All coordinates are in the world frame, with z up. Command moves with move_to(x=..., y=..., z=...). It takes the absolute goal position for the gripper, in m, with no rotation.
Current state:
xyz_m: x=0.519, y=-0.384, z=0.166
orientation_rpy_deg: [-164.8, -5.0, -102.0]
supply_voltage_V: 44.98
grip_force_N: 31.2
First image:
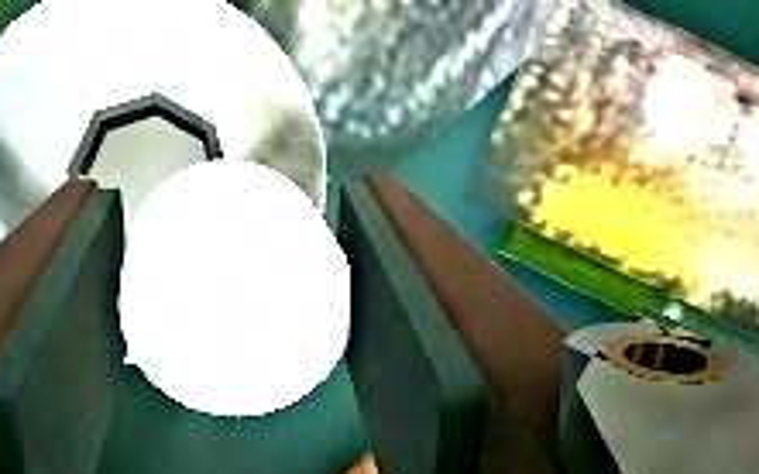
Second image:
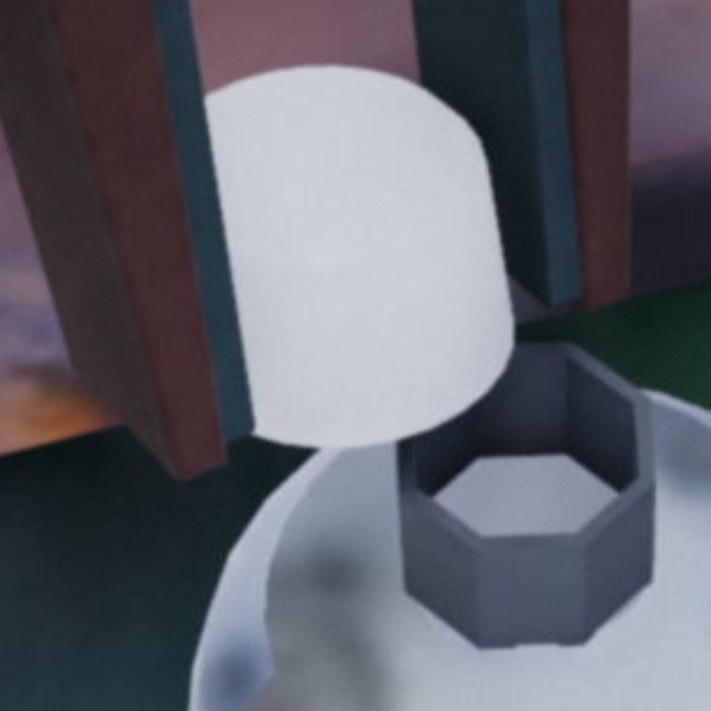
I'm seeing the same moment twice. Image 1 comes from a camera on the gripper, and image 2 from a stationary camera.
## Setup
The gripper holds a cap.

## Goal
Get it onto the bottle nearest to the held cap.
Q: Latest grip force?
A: 31.2 N
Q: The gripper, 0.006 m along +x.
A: move_to(x=0.525, y=-0.384, z=0.166)
